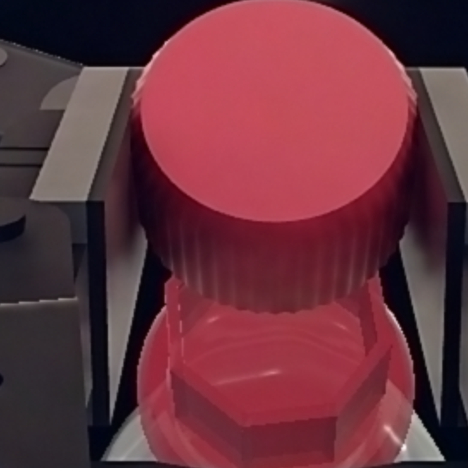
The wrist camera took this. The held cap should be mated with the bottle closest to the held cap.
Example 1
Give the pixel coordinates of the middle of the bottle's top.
(276, 313)
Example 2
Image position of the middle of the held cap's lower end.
(274, 184)
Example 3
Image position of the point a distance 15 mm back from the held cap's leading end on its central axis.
(274, 107)
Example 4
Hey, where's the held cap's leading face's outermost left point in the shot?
(135, 183)
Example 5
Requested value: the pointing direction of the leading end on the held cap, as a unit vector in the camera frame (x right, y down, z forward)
[0.00, 0.67, 0.74]
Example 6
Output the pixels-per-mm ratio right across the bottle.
9.4
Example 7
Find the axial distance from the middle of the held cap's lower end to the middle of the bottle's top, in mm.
5 mm
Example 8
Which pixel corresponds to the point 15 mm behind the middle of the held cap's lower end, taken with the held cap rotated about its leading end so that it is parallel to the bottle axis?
(274, 106)
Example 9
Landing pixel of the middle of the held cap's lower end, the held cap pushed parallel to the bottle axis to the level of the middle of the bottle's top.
(274, 209)
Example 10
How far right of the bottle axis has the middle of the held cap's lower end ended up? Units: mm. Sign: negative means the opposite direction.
0
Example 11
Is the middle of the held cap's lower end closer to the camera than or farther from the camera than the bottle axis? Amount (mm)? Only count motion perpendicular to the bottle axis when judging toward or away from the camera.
farther, 13 mm
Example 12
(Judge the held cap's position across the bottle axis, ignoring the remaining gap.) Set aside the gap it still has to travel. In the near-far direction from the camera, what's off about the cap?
It's too far from the camera.
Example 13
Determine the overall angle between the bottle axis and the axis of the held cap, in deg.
1 degree
